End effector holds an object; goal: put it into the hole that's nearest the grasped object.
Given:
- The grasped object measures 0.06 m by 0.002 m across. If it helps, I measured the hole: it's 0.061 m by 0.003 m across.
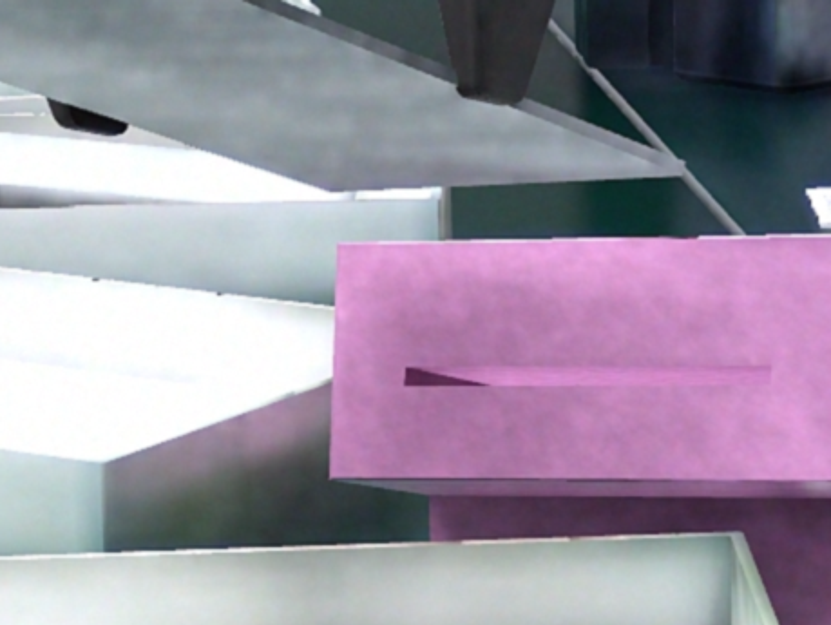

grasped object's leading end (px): (506, 178)
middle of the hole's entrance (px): (584, 375)
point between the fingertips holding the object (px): (287, 118)
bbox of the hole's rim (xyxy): [404, 365, 771, 386]
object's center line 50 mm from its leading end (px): (343, 118)
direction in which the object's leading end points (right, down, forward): [0.46, 0.12, 0.88]
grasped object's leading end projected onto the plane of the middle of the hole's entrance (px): (567, 197)

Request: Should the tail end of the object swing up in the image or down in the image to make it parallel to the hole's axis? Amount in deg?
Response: down, 1°

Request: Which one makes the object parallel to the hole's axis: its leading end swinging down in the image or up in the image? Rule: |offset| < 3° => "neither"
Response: neither

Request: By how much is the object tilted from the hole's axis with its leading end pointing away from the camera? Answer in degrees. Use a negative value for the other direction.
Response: -5

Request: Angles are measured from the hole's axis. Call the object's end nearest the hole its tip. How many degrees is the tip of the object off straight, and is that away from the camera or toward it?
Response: 5°, toward the camera

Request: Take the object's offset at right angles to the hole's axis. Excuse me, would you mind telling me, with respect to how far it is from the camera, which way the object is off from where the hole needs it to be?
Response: Too far from the camera

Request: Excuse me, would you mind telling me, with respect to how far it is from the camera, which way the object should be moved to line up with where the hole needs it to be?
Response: Nearer the camera

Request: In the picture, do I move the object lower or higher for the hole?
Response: Move it lower in the picture.
